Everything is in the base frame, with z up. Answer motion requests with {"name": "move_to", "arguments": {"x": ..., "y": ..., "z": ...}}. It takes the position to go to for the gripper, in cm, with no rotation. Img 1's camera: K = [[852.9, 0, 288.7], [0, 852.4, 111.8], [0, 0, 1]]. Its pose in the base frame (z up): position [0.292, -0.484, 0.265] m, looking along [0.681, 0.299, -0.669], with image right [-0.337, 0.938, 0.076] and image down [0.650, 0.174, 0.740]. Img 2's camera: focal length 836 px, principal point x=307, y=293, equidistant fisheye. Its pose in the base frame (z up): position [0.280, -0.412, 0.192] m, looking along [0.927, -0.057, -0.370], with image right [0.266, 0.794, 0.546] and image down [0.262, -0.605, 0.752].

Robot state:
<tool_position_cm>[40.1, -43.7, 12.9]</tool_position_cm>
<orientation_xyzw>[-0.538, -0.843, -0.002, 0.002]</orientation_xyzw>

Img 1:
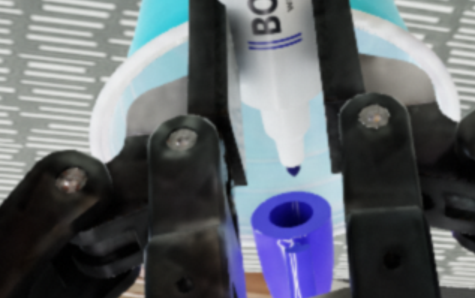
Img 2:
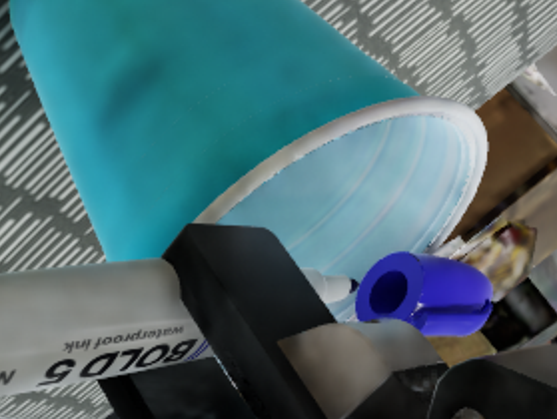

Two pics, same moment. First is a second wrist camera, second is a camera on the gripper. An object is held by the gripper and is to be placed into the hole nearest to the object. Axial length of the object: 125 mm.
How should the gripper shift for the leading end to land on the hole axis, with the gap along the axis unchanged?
{"name": "move_to", "arguments": {"x": 40.2, "y": -43.9, "z": 12.9}}
